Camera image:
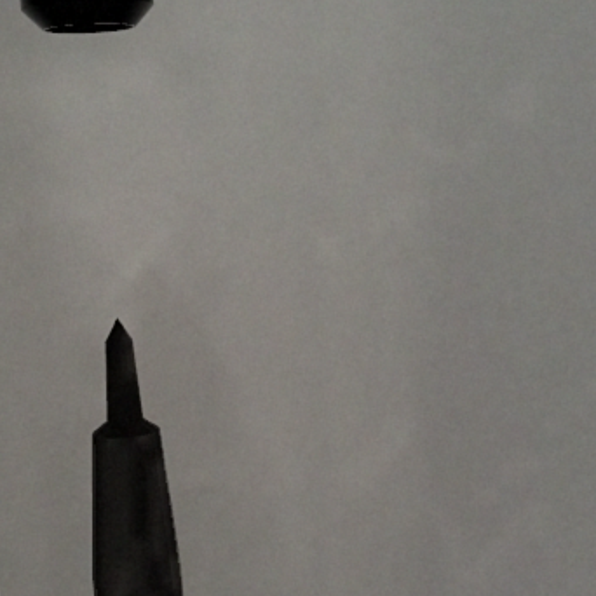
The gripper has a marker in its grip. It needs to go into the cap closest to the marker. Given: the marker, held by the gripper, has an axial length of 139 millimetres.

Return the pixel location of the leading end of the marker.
(117, 317)

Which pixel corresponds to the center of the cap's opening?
(88, 28)

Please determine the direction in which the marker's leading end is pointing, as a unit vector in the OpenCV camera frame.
[-0.07, -0.99, -0.09]

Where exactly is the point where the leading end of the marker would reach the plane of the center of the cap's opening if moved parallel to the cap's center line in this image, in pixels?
(96, 30)

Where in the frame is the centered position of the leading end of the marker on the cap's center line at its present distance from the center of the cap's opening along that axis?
(110, 323)

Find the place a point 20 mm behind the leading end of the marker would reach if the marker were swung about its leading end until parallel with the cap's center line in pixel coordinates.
(132, 524)

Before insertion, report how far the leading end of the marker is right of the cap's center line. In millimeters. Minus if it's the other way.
+1

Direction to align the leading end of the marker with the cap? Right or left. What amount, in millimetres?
Left, 1 mm

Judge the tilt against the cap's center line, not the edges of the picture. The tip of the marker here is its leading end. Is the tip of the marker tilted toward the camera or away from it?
away

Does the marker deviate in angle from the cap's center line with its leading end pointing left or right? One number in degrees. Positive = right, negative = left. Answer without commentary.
0
